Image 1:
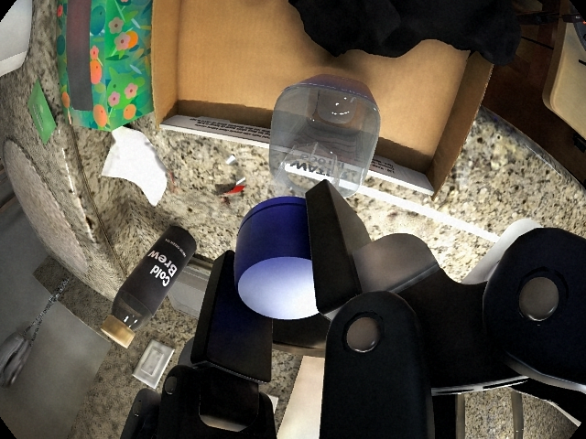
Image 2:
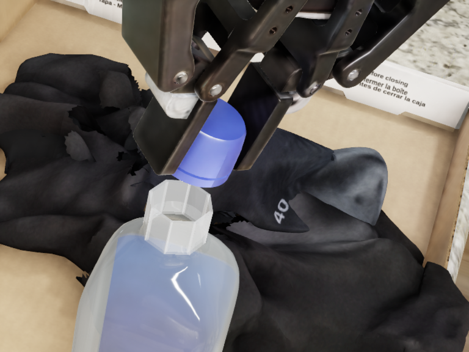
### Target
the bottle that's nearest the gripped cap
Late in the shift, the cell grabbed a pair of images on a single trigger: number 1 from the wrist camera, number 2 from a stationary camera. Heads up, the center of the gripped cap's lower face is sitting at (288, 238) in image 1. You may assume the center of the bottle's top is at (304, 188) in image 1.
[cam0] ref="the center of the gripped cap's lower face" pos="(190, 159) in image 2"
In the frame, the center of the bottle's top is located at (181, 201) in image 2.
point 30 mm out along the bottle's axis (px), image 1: (284, 241)
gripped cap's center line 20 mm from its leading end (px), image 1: (287, 288)
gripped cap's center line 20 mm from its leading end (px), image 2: (212, 119)
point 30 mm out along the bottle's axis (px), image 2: (194, 143)
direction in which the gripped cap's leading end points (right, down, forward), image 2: [-0.42, 0.71, 0.57]
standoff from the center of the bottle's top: 25.1 mm
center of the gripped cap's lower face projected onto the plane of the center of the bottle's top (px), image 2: (179, 207)
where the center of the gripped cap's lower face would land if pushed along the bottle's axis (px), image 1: (303, 196)
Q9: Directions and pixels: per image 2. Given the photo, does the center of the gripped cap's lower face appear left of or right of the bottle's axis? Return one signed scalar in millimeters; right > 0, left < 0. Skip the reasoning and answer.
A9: -0.2
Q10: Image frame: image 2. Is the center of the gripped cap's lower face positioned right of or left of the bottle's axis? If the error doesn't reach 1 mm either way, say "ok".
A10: ok
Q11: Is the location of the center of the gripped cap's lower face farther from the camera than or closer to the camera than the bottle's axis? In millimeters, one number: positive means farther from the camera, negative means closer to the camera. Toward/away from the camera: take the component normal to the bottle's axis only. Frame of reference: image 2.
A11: -3.7
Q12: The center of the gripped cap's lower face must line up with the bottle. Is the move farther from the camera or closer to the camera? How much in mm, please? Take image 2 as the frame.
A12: farther, 3.7 mm
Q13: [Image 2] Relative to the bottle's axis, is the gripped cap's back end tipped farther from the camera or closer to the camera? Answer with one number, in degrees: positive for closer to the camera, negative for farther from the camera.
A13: -4
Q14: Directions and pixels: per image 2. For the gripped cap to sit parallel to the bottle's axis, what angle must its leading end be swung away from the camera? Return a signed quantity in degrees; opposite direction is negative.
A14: 4
